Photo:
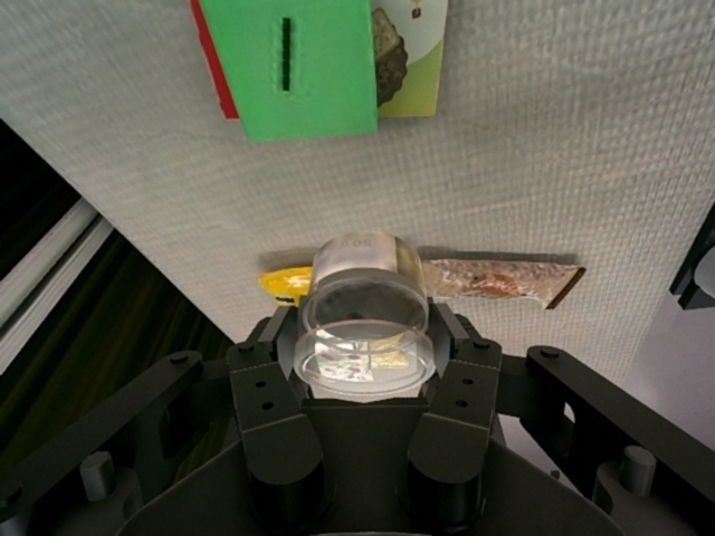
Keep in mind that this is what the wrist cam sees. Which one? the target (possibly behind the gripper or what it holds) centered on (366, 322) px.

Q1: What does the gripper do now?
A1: Tilt the gripped workpiece's tail end 5° towards the camera, pivoting on its leading end. Shift the gripped workpiece 0.6 mm right and 6.4 mm towards the camera. Then guide it straight on.

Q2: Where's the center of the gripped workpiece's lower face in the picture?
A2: (364, 355)

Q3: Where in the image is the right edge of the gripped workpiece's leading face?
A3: (435, 355)

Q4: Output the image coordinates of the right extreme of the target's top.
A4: (430, 323)

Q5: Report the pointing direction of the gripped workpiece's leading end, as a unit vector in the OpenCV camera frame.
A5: [0.01, -0.78, 0.63]

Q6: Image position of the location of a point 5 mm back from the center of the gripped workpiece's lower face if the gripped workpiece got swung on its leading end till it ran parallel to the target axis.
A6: (364, 365)

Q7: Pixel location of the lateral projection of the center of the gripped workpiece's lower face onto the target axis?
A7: (365, 347)

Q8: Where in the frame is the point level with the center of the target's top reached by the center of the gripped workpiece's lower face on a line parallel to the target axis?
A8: (364, 330)

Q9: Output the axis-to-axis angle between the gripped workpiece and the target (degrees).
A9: 5
